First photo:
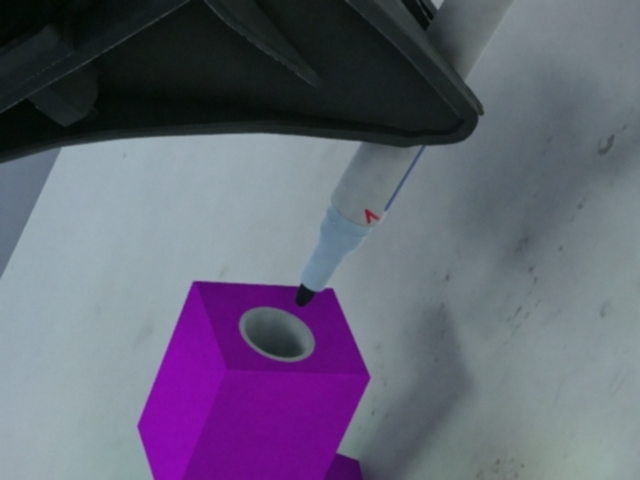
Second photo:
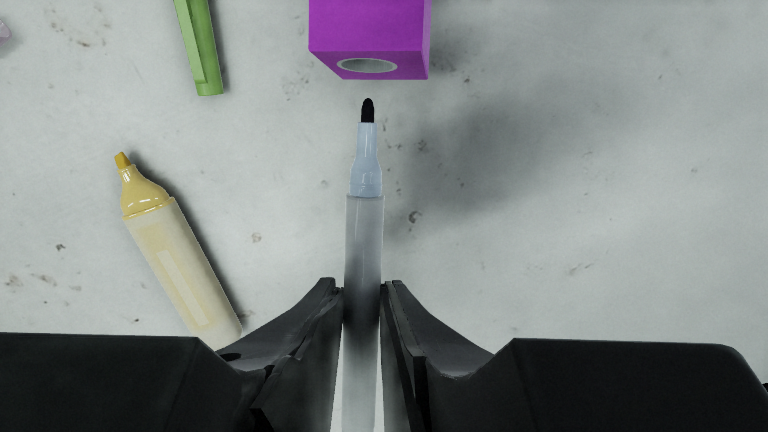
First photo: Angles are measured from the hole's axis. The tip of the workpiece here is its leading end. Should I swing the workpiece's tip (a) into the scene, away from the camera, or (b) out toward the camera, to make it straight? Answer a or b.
a

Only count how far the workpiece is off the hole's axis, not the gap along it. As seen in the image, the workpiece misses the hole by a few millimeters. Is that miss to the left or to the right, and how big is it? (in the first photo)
To the right, 2.0 mm

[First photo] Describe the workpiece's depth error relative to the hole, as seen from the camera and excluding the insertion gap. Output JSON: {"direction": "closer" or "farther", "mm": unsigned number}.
{"direction": "farther", "mm": 1.4}

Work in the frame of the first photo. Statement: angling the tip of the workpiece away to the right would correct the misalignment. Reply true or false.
true
